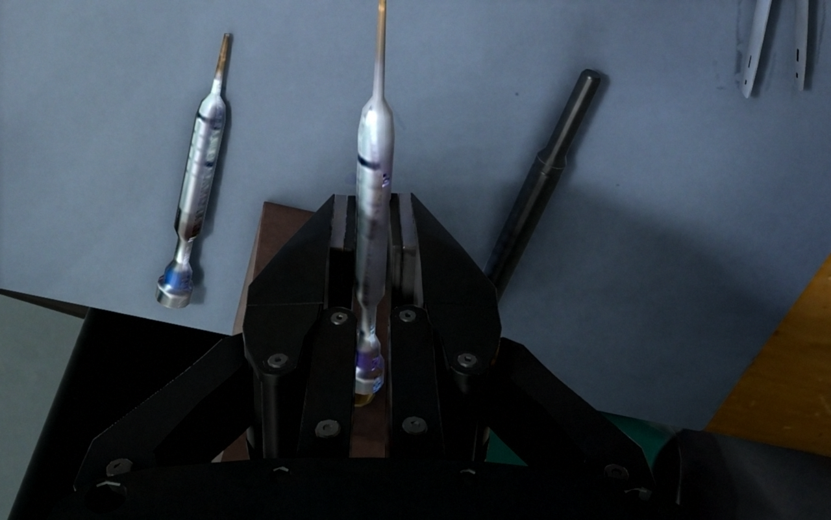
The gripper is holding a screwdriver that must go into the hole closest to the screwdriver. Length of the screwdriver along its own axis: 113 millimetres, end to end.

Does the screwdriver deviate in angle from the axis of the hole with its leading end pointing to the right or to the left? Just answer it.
right
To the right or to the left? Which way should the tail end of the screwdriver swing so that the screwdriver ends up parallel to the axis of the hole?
right
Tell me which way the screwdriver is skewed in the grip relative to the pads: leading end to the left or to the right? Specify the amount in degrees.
0 degrees
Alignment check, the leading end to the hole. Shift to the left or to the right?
left
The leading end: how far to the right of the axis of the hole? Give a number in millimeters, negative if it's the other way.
3
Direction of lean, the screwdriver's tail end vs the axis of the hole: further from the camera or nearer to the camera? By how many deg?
9 degrees nearer
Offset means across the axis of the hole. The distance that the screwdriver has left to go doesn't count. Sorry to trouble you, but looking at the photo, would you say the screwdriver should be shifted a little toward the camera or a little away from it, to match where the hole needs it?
toward
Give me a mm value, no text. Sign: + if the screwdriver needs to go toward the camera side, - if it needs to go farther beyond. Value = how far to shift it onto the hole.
1
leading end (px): [364, 379]
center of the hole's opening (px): [350, 386]
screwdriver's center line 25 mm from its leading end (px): [366, 316]
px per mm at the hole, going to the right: 3.7
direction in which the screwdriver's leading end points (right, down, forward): [-0.07, 0.72, 0.69]
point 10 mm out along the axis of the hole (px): [359, 361]
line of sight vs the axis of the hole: 45 degrees
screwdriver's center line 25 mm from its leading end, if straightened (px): [390, 312]
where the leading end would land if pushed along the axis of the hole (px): [360, 388]
